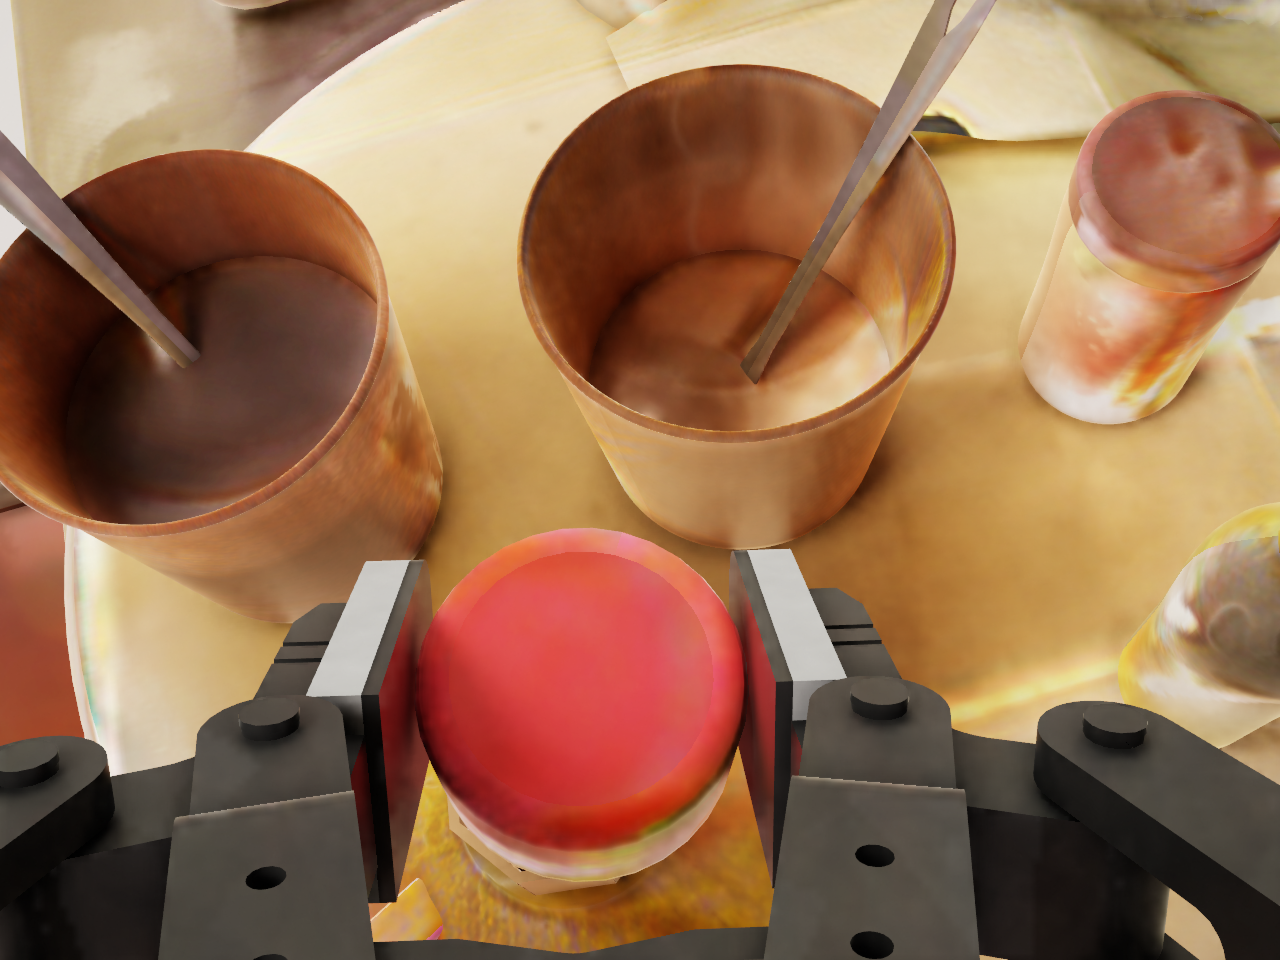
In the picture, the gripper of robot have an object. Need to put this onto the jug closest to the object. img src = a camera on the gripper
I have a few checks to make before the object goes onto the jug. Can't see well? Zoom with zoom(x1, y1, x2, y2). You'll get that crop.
zoom(380, 430, 910, 960)
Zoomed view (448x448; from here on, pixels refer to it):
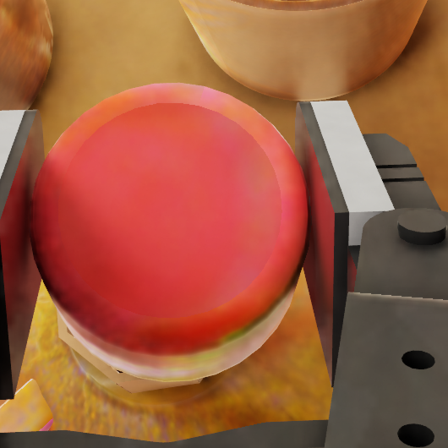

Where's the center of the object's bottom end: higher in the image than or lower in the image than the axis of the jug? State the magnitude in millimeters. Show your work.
Leading end at [173, 253], jug at [143, 287]
Gap along the axis ≈ 21.6 mm
Pushed straight on, it lands at [190, 282]
Its miss has a component of 4.4 px toward the top of the picture
Scale that way ≈ 6.31 px/mm
Offset = 4.4 / 6.31 = 0.7 mm
Answer: Higher, 0.7 mm

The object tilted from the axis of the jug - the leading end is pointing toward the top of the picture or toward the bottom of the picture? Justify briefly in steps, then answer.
Leading end at [173, 253]
20 mm back along its center line: [170, 210]
If it were straight, that would be at [154, 219]
The difference has a component of 9.0 px toward the top of the picture
At about 7.82 px/mm, that's 9.0 / 7.82 = 1.2 mm
Its back end leans asin(1.2 / 20) = 3° that way, so its leading end points toward the bottom of the picture
Answer: Down

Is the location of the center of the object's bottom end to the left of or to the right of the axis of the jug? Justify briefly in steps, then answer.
Leading end at [173, 253], jug at [143, 287]
Gap along the axis ≈ 21.6 mm
Pushed straight on, it lands at [190, 282]
Its miss has a component of 47.0 px to the right
Scale that way ≈ 6.23 px/mm
Offset = 47.0 / 6.23 = 7.5 mm
Answer: Right

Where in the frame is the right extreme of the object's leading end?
[299, 254]

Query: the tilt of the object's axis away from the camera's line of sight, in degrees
15°

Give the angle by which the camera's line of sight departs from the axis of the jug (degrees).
14°

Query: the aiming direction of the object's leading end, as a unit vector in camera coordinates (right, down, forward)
[-0.02, 0.44, 0.90]

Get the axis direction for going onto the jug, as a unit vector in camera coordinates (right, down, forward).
[0.08, 0.39, 0.92]
